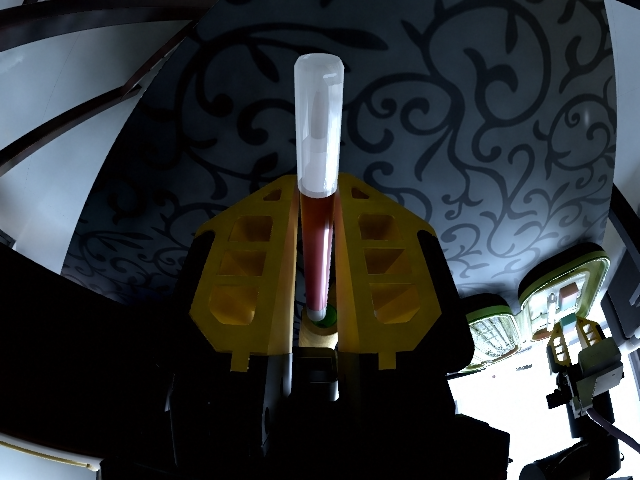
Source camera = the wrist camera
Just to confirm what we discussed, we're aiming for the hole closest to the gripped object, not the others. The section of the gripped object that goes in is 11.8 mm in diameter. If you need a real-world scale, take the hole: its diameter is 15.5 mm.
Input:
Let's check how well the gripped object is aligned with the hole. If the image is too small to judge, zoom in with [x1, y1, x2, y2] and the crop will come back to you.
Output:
[270, 250, 370, 350]
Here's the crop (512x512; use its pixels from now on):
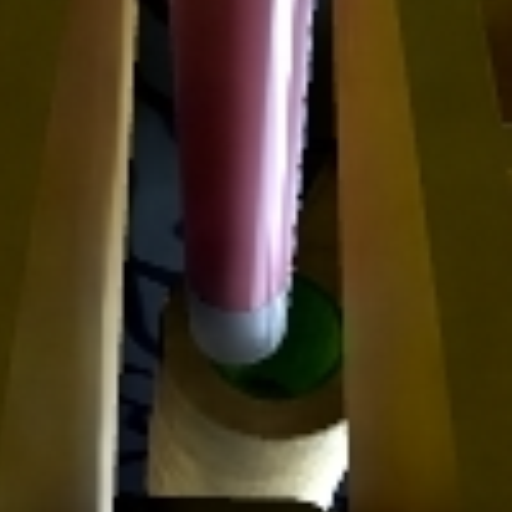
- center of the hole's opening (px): (275, 333)
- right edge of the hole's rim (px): (340, 347)
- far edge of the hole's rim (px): (287, 276)
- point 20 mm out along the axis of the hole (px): (294, 256)
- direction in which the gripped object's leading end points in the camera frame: [-0.01, 0.62, 0.78]
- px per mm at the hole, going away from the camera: 7.6
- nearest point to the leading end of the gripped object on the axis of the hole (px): (277, 326)
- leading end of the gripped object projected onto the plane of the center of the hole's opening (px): (235, 332)
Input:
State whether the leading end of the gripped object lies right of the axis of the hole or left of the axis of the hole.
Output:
left
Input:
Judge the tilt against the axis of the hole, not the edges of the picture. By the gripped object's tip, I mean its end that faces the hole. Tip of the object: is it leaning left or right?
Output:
Right.
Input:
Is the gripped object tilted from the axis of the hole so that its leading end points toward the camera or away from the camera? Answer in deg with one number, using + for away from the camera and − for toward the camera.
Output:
+1
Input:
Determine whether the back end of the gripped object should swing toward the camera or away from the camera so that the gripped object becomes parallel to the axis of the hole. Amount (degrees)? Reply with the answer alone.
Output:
away, 1°
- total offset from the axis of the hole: 4.7 mm
